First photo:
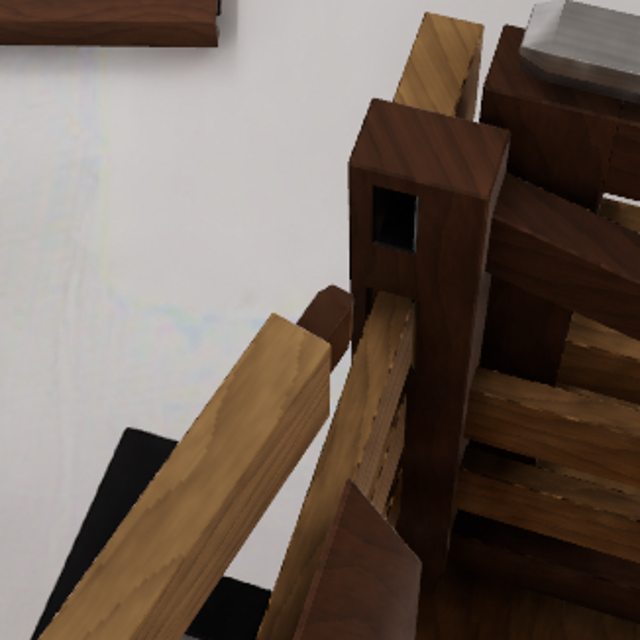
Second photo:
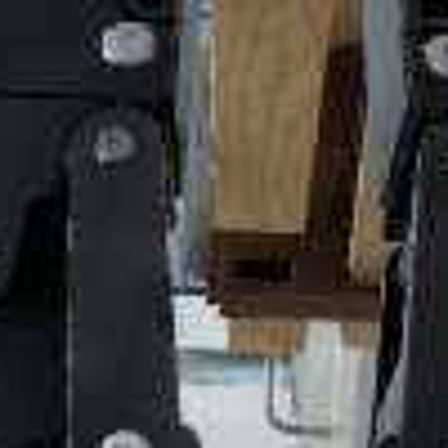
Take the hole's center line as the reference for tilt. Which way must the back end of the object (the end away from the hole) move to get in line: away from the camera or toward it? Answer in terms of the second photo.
Away from the camera

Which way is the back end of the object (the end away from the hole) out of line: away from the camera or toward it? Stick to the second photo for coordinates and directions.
Toward it

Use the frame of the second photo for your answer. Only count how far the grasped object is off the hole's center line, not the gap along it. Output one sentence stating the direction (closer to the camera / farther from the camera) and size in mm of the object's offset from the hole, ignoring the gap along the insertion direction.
The object is 2.6 mm closer to the camera.

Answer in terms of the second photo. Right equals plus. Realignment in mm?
2.1 mm

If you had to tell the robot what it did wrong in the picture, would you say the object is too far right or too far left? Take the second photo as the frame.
I'd say it's too far left.

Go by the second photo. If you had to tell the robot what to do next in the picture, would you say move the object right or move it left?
I'd say move it right.
